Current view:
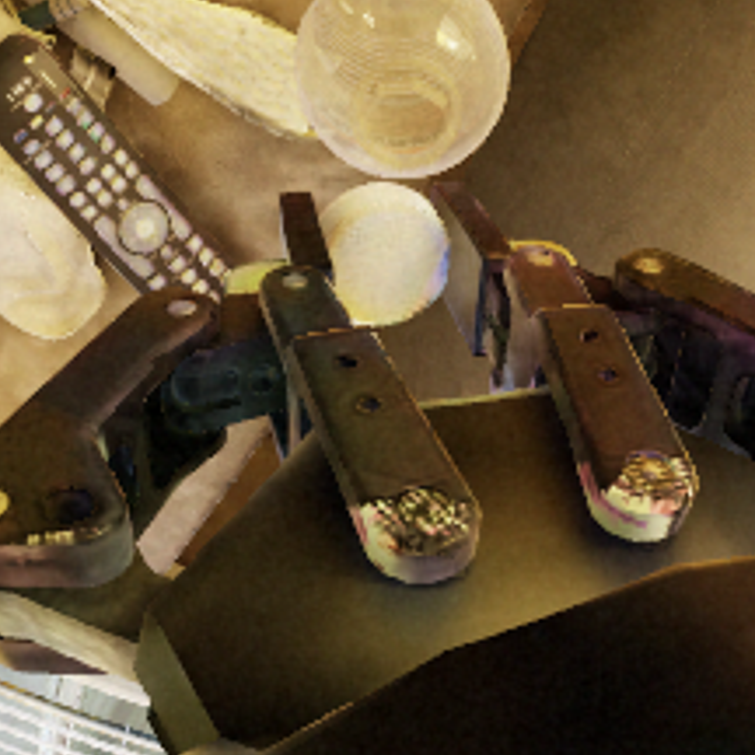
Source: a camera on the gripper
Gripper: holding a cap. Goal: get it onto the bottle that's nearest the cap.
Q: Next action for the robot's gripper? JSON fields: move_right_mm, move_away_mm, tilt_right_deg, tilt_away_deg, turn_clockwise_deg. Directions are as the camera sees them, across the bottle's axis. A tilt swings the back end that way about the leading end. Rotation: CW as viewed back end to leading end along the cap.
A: {"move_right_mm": 7.8, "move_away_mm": -10.9, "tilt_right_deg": -12, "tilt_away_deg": 5, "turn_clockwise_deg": 0}
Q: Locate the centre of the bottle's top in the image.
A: (407, 130)
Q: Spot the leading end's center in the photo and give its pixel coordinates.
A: (376, 245)
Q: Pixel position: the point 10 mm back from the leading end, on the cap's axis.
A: (385, 267)
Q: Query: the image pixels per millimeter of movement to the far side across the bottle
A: 3.7
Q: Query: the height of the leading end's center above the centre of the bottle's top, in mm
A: 36
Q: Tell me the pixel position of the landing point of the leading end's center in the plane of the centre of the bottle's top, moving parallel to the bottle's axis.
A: (377, 171)
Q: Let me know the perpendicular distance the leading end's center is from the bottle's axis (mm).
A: 13
